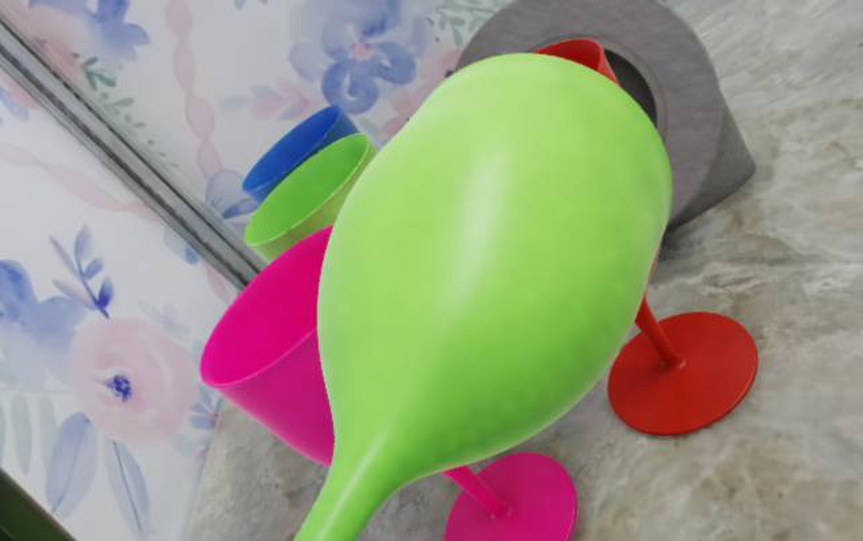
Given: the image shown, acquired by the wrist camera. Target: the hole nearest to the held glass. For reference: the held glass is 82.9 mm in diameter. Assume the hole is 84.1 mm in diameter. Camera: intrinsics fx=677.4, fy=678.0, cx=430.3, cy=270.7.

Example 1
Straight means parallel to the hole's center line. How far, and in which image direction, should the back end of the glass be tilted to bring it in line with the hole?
6° to the right
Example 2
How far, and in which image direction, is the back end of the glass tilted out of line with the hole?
6° to the left
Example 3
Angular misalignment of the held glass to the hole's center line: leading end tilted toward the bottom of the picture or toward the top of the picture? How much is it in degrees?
14° up
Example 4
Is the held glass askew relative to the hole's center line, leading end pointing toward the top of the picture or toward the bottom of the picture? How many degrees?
14° up
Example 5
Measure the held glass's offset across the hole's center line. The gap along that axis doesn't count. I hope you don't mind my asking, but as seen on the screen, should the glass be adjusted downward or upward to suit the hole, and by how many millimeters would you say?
Downward, 4.8 mm
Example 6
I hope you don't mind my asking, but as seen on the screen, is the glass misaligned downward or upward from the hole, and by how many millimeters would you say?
Upward, 4.8 mm
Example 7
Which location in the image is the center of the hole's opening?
[574, 127]
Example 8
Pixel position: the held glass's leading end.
[529, 189]
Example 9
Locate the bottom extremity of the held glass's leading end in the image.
[531, 298]
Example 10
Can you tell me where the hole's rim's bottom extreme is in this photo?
[569, 203]
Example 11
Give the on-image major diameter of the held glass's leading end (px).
273
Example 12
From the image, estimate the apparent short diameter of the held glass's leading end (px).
239
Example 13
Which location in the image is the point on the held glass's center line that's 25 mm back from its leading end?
[506, 229]
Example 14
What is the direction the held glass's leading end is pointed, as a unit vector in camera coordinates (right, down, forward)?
[0.37, -0.54, 0.76]
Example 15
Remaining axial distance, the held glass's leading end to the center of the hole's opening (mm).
Hard to tell when looking along the axis: roughly 154 to 193 mm. A side view would help.
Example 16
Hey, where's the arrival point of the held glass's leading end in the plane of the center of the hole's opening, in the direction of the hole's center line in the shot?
[578, 118]
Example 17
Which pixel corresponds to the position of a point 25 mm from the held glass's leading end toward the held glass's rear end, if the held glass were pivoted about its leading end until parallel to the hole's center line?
[515, 209]
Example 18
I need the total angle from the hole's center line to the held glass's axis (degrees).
15
